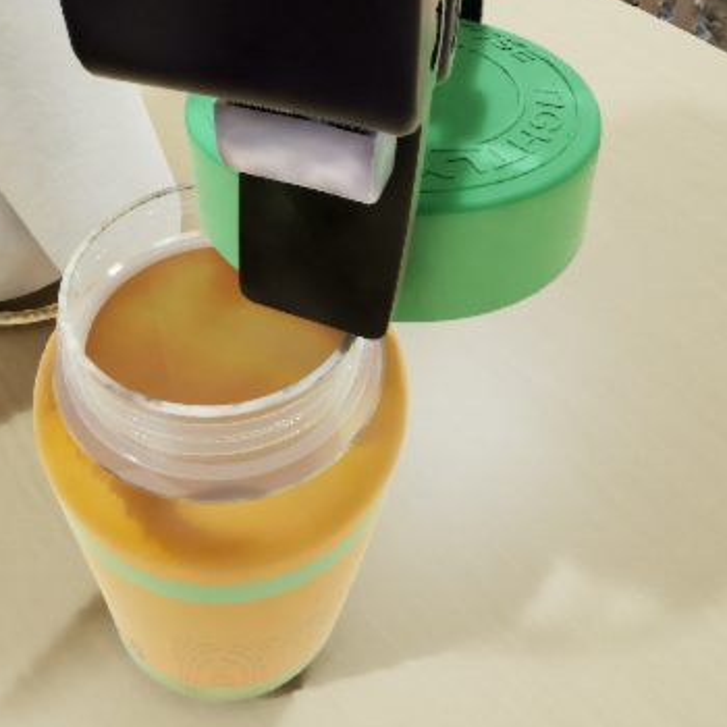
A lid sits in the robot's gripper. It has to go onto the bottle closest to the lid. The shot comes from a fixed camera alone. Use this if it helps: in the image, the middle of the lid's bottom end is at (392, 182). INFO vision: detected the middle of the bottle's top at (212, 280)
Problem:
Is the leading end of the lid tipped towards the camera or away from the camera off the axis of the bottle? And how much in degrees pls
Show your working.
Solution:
If it were straight, the lid would be seen about 50° from end-on
It's seen about 58° from end-on
Its tail end leans 58 - 50 = 8° away from the camera, so its leading end points towards the camera
Answer: 8° towards

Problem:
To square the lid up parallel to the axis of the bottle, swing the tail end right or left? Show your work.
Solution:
Leading end at (392, 182)
10 mm back along its center line: (393, 130)
If it were straight, that would be at (396, 134)
The difference has a component of 2.3 px left
At about 5.78 px/mm, that's 2.3 / 5.78 = 0.4 mm
Its tail end leans asin(0.4 / 10) = 2° that way, so its leading end points right
Answer: right

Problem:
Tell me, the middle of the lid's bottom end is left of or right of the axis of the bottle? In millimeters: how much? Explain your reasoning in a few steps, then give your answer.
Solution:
Leading end at (392, 182), bottle at (212, 280)
Gap along the axis ≈ 21.0 mm
Pushed straight on, it lands at (383, 267)
Its miss has a component of 171.3 px right
Scale that way ≈ 5.1 px/mm
Offset = 171.3 / 5.1 = 33.6 mm
Answer: 33.6 mm right
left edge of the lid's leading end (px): (198, 188)
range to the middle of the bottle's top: 14.5 cm
